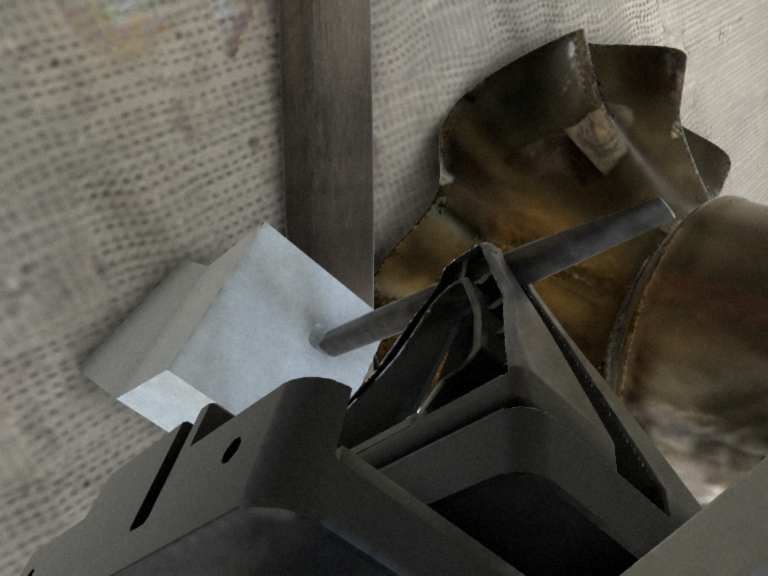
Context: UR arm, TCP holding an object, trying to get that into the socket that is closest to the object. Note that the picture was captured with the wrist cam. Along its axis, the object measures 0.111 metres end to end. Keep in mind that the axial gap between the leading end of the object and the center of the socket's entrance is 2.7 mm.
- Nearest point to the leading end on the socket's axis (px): [326, 336]
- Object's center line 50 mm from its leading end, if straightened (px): [436, 298]
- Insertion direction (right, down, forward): [-0.59, 0.29, 0.75]
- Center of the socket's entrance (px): [322, 338]
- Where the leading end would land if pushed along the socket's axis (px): [324, 346]
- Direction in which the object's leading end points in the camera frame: [-0.60, 0.28, 0.75]
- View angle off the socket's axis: 35 degrees
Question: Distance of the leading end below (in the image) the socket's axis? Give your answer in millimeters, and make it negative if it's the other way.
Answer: 3
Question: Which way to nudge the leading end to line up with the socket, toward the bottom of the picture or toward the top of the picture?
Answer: Up
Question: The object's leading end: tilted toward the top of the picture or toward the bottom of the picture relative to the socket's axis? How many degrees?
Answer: Up, 1 degree
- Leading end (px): [329, 344]
